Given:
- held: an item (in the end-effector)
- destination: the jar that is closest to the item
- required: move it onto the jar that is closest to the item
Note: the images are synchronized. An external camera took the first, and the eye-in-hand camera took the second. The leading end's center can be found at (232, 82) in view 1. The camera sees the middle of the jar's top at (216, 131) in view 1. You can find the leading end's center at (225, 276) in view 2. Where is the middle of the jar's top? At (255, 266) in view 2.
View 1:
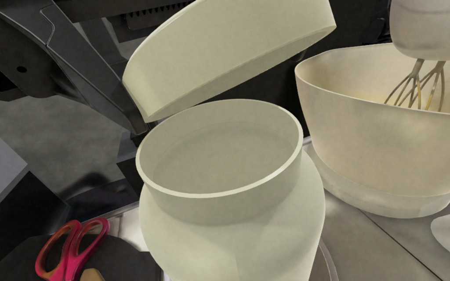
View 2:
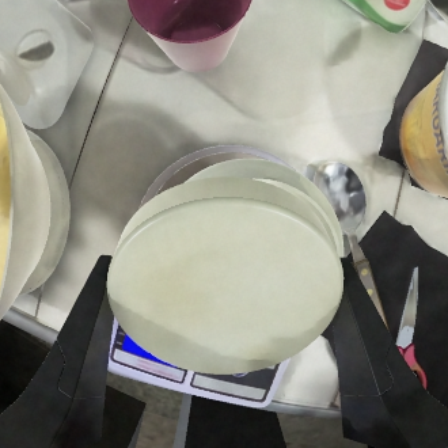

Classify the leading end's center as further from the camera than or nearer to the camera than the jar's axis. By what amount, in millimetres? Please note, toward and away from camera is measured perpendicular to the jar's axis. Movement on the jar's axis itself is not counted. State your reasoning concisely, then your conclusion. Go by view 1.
Leading end at (232, 82), jar at (216, 131)
Gap along the axis ≈ 18.1 mm
Pushed straight on, it lands at (237, 119)
Its miss has a component of 7.8 px further from the camera
Scale that way ≈ 1.09 px/mm
Offset = 7.8 / 1.09 = 7.2 mm
So: 7.2 mm further
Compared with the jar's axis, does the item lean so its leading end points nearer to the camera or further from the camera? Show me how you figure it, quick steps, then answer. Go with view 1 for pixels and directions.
If it were straight, the item would be seen about 72° from end-on
It's seen about 94° from end-on
Its rear end leans 94 - 72 = 22° further from the camera, so its leading end points nearer to the camera
So: nearer
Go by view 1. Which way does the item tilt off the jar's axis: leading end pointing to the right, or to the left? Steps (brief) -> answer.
Leading end at (232, 82)
10 mm back along its center line: (222, 59)
If it were straight, that would be at (229, 57)
The difference has a component of 6.6 px to the left
At about 2.48 px/mm, that's 6.6 / 2.48 = 2.7 mm
Its rear end leans asin(2.7 / 10) = 16° that way, so its leading end points to the right
So: right
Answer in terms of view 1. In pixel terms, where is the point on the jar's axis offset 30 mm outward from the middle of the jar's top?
(201, 61)
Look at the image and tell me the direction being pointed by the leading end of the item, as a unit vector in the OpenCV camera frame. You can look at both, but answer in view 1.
[0.42, 0.88, 0.19]
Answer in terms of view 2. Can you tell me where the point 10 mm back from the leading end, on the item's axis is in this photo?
(225, 294)
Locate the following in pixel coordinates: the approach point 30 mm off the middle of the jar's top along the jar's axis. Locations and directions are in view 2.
(264, 281)
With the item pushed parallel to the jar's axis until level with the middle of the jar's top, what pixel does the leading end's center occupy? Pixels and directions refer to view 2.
(224, 268)
